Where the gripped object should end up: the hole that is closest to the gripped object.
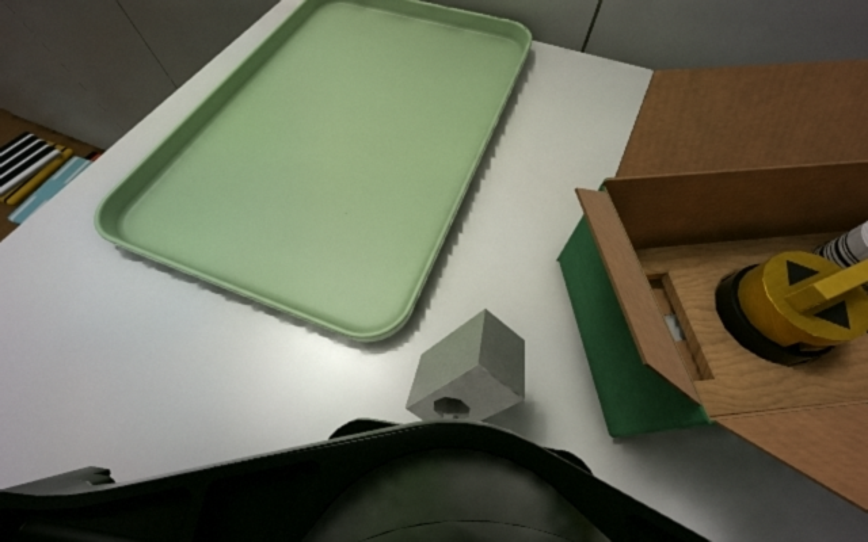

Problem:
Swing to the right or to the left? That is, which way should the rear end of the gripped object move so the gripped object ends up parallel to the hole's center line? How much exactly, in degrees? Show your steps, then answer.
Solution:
Leading end at (455, 416)
10 mm back along its center line: (451, 436)
If it were straight, that would be at (452, 436)
The difference has a component of 0.6 px to the left
At about 2.34 px/mm, that's 0.6 / 2.34 = 0.3 mm
Its rear end leans asin(0.3 / 10) = 2° that way, so its leading end points to the right
=> 2 degrees right
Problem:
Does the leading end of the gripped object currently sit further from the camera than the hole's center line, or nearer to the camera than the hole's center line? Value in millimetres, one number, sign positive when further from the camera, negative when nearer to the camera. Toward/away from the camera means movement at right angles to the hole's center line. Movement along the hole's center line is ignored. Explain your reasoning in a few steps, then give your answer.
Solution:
Leading end at (455, 416), hole at (451, 409)
Gap along the axis ≈ 0.9 mm
Pushed straight in, it lands at (456, 414)
Its miss has a component of 4.4 px further from the camera
Scale that way ≈ 1.31 px/mm
Offset = 4.4 / 1.31 = 3.4 mm
=> 3.4
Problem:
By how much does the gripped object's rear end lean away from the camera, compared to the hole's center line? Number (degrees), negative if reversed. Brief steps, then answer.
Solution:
If it were straight, the gripped object would be seen about 56° from end-on
It's seen about 55° from end-on
Its rear end leans 56 - 55 = 1° nearer to the camera, so its leading end points further from the camera
=> -1
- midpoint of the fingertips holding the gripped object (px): (441, 487)
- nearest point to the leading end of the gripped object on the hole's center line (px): (451, 410)
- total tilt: 2 degrees
